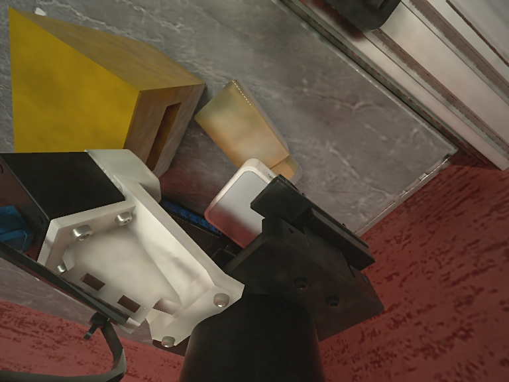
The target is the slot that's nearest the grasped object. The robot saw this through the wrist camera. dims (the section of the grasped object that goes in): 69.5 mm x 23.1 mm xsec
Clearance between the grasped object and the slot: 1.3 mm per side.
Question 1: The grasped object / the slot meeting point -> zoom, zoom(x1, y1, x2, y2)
zoom(90, 70, 300, 280)
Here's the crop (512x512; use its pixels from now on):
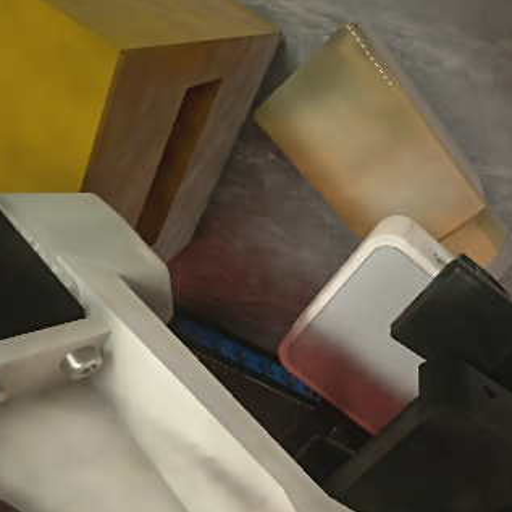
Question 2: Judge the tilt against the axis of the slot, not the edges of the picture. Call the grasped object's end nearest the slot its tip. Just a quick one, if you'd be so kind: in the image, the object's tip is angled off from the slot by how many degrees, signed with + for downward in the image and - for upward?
-8°
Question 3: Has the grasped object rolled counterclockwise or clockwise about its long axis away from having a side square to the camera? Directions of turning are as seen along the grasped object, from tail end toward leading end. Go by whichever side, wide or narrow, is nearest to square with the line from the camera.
counterclockwise
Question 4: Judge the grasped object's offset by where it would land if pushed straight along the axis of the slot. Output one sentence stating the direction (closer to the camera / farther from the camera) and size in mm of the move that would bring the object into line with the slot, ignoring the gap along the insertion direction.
Move it 4 mm farther from the camera.
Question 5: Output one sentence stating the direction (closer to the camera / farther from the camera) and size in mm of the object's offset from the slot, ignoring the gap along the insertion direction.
The object is 4 mm closer to the camera.
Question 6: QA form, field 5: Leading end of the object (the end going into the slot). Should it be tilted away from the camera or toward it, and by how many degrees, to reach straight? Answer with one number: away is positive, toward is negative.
-2°
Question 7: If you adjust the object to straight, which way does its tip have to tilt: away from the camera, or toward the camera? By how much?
Toward the camera, 2 degrees
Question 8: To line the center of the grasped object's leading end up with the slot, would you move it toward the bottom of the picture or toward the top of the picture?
up
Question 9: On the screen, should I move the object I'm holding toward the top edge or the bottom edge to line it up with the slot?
top
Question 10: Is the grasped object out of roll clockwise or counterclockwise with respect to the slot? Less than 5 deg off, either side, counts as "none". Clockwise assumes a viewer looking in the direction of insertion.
none
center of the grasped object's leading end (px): (329, 282)
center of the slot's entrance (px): (169, 178)
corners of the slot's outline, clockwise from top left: (187, 87), (223, 76), (156, 242), (118, 273)
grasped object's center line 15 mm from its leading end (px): (362, 308)
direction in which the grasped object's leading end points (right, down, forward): [-0.76, -0.62, -0.18]
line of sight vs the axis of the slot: 74 deg
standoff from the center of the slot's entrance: 64 mm
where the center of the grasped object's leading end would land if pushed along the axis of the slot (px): (161, 183)
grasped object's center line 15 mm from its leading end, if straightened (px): (365, 303)
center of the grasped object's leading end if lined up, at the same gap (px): (332, 276)
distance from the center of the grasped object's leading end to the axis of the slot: 5 mm
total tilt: 8 deg
